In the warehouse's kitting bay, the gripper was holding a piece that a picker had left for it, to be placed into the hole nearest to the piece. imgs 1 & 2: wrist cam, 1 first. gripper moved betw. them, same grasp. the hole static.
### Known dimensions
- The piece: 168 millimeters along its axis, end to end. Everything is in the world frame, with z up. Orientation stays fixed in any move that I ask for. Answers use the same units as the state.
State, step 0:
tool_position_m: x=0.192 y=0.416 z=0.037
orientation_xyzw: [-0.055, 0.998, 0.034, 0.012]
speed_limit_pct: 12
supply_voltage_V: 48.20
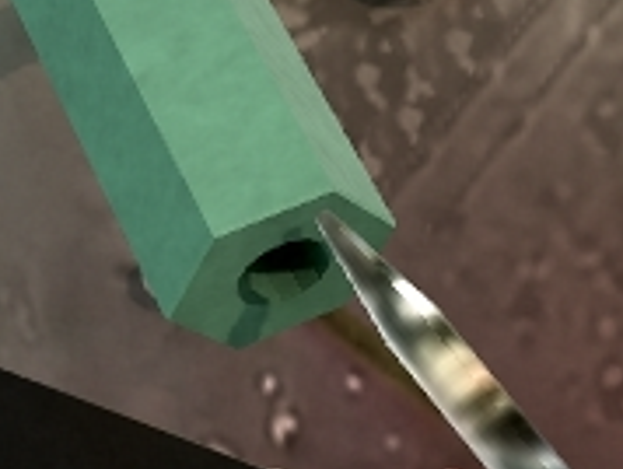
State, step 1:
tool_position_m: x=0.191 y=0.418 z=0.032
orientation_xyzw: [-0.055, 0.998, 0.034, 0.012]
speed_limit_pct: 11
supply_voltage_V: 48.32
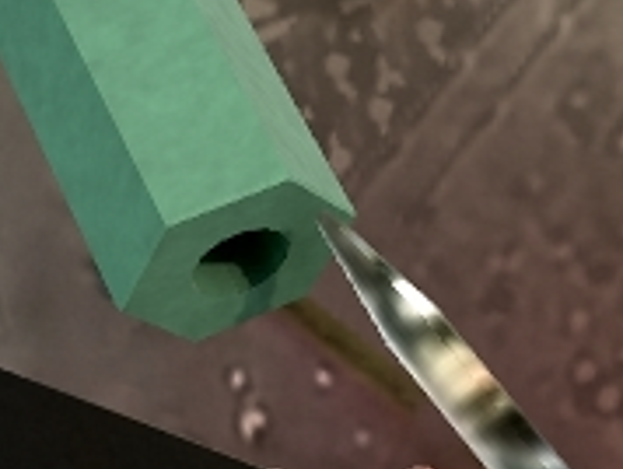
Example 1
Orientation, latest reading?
[-0.055, 0.998, 0.034, 0.012]
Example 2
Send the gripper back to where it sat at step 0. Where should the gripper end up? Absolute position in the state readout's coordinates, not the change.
x=0.192 y=0.416 z=0.037
